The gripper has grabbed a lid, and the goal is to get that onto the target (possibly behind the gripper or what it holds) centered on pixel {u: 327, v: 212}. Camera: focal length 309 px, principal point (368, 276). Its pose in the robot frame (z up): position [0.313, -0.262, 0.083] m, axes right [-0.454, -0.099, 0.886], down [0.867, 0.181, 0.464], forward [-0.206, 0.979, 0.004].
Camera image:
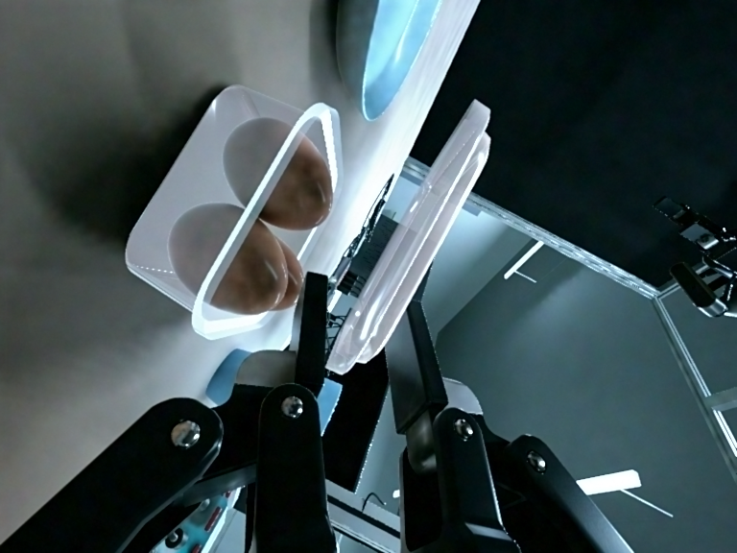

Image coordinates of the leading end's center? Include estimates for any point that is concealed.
(389, 245)

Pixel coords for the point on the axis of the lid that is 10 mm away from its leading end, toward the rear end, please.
(409, 256)

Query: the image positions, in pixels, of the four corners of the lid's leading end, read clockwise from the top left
(495, 64), (316, 388), (341, 327), (421, 182)

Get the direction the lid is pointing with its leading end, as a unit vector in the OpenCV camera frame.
[-0.87, -0.48, -0.02]

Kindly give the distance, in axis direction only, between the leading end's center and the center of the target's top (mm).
31 mm

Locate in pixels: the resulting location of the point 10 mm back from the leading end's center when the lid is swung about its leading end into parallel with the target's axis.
(409, 256)

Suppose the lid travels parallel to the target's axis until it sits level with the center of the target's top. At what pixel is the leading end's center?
(326, 212)

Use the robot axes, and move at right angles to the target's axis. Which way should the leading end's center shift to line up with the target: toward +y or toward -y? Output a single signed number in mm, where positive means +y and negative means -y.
+2

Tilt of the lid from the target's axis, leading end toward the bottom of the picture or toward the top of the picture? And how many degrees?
Up, 1°

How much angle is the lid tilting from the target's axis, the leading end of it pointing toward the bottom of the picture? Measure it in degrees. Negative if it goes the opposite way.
-1

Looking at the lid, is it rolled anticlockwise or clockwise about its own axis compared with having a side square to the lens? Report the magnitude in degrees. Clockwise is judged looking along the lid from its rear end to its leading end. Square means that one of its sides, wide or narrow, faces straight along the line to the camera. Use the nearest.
Clockwise, 8°

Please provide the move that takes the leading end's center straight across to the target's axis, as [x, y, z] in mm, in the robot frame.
[-0.9, 1.8, 0.0]

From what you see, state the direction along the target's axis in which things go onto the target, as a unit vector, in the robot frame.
[0.00, 0.00, -1.00]
